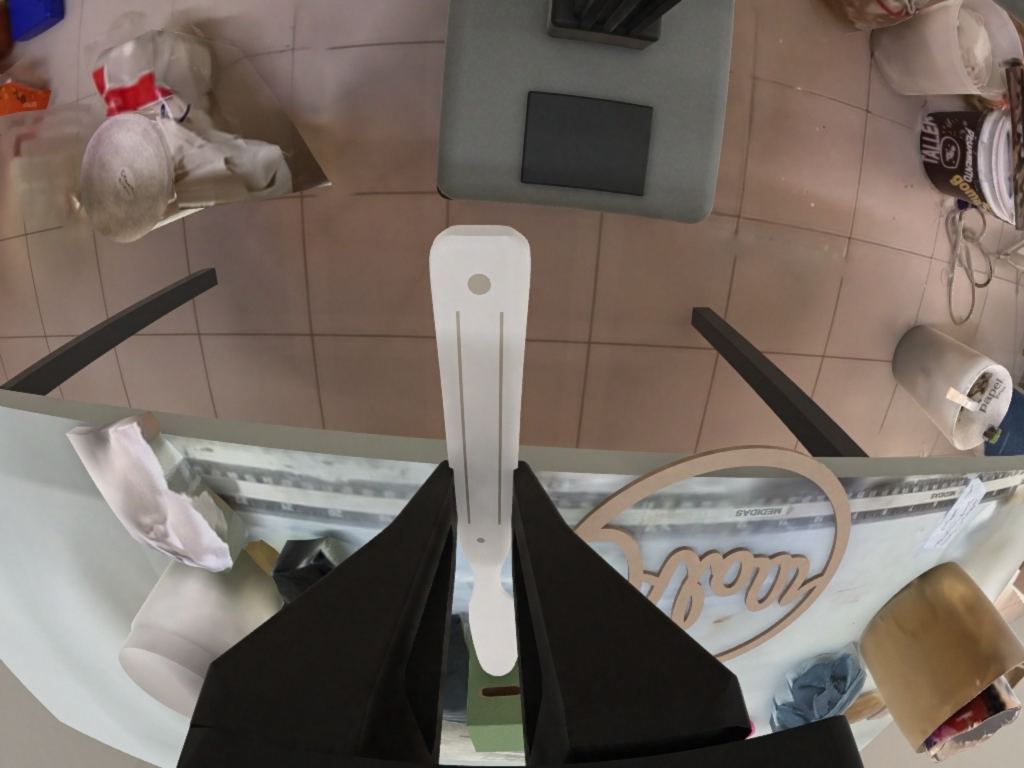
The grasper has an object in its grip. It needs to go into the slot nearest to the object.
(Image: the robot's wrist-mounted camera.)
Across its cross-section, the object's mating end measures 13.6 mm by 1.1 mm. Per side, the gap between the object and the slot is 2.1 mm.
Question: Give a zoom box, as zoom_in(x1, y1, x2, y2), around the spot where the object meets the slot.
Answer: zoom_in(430, 600, 580, 750)
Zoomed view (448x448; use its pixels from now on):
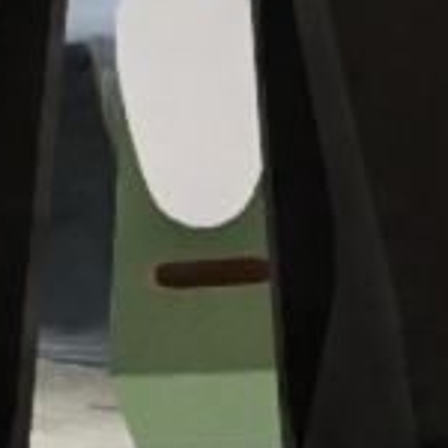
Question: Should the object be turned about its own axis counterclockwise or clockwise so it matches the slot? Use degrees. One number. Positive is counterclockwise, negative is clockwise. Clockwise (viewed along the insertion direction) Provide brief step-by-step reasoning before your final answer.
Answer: Across its leading end, its midline runs from (179, 222) to (223, 223)
Matched to the slot, that would run from (179, 223) to (223, 223)
So it's rolled about 2° clockwise
So: +2
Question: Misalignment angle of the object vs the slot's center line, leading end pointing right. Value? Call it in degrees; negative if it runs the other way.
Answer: -4
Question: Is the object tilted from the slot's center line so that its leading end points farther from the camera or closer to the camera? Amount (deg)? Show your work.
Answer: If it were straight, the object would be seen about 32° from end-on
It's seen about 19° from end-on
Its tail end leans 32 - 19 = 13° closer to the camera, so its leading end points farther from the camera
So: 13° farther
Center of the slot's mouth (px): (213, 273)
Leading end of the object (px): (201, 223)
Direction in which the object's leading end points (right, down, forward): [-0.02, 0.78, 0.62]
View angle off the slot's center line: 30°
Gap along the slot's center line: 15.8 mm
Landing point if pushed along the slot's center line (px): (212, 273)
